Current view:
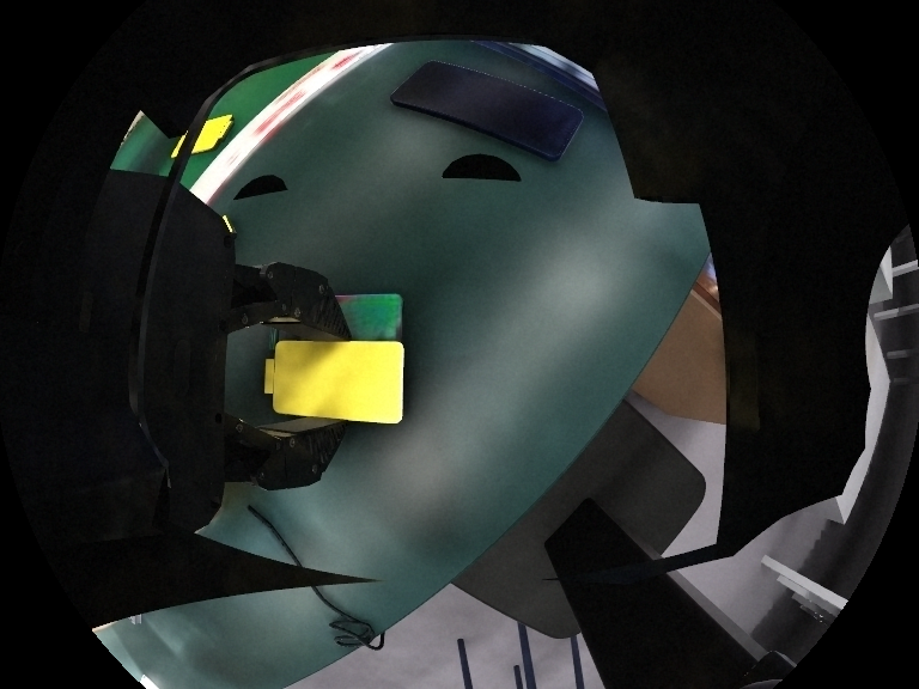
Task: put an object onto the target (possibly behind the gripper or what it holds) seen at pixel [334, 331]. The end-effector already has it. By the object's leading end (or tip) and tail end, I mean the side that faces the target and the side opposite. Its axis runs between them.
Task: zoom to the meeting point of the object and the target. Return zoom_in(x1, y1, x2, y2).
zoom_in(210, 210, 530, 530)
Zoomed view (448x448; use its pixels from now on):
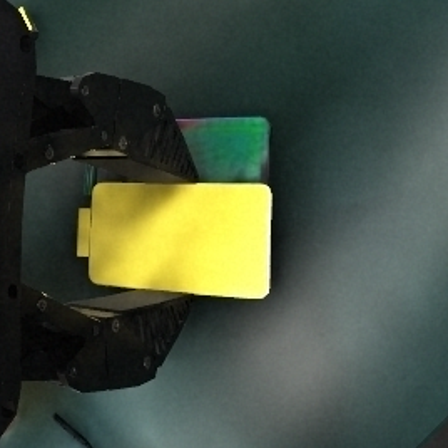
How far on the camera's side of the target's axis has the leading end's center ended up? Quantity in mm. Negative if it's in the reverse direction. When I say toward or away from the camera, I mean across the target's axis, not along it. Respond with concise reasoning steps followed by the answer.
Leading end at x=172, y=237, target at x=174, y=169
Gap along the axis ≈ 5.8 mm
Pushed straight on, it lands at x=177, y=237
Its miss has a component of 13.1 px closer to the camera
Scale that way ≈ 1.85 px/mm
Offset = 13.1 / 1.85 = 7.1 mm
So: +7.1
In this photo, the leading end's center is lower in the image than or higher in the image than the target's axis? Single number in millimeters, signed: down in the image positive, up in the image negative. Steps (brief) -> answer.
Leading end at x=172, y=237, target at x=174, y=169
Gap along the axis ≈ 5.8 mm
Pushed straight on, it lands at x=177, y=237
Its miss has a component of 66.9 px down in the image
Scale that way ≈ 2.09 px/mm
Offset = 66.9 / 2.09 = 32.0 mm
So: +32.0
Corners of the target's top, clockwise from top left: x=100, y=122, x=270, y=115, x=267, y=223, x=93, y=219
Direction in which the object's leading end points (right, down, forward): [0.05, 0.13, 0.99]
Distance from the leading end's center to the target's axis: 32.8 mm
